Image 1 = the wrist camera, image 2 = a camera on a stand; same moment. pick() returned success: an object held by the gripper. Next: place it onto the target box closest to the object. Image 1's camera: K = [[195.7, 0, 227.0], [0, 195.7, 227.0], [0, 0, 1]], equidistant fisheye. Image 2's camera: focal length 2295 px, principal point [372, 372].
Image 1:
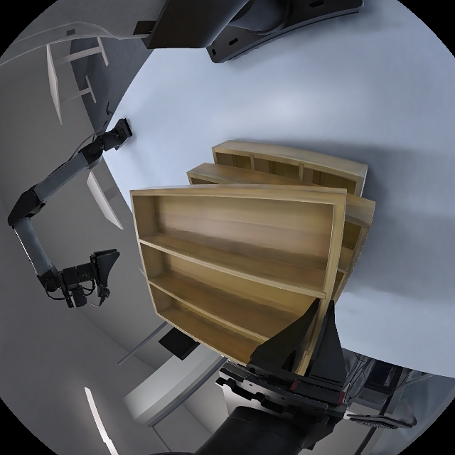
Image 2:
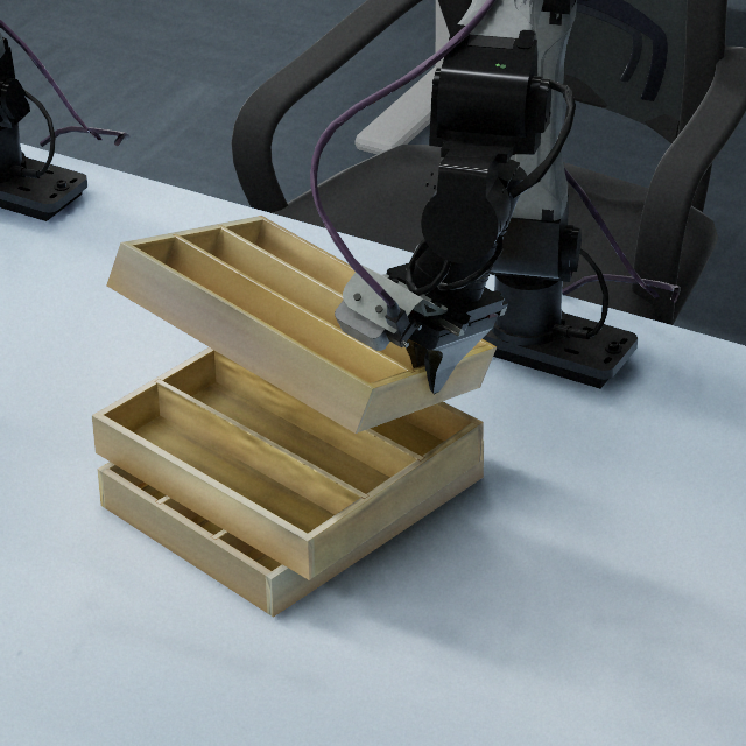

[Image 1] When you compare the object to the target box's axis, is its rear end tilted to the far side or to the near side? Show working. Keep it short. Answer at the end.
If it were straight, the object would be seen about 69° from end-on
It's seen about 47° from end-on
Its rear end leans 69 - 47 = 22° to the near side, so its leading end points to the far side
So: near side
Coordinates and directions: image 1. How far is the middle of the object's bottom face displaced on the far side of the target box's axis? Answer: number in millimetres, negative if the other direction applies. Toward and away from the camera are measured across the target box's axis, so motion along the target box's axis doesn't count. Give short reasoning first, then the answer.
Image 1: leading end at [223, 273], target box at [260, 253]
Image 2: leading end at [297, 338], target box at [286, 418]
Let g be the gap along the axis, d the offset away from image 1's camera, and s the offset to the right in image 1
s ≈ -16.9 mm
In image 1 it looks 47.9 mm out along the axis: 0.85 g + 0.53 d + 0.02 s = 47.9
In image 2 it looks 11.5 mm across the axis (right is positive): -0.97 d + 0.22 s = 11.5
Solving: g = 66.5 mm, d = -15.7 mm
So: -15.7
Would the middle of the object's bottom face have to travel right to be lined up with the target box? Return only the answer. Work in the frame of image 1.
yes
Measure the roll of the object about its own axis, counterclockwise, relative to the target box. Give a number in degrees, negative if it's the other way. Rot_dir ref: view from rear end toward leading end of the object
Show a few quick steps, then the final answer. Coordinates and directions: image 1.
Across its leading end, its midline runs from [218, 184] to [228, 332]
Matched to the target box, that would run from [231, 185] to [219, 328]
So it's rolled about 9° counterclockwise
So: 9
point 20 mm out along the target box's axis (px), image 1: [252, 262]
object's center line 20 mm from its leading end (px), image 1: [213, 280]
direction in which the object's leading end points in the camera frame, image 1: [0.58, -0.26, 0.77]
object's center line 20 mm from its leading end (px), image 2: [305, 316]
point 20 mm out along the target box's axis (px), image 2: [286, 399]
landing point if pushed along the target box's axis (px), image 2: [299, 404]
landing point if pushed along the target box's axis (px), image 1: [256, 240]
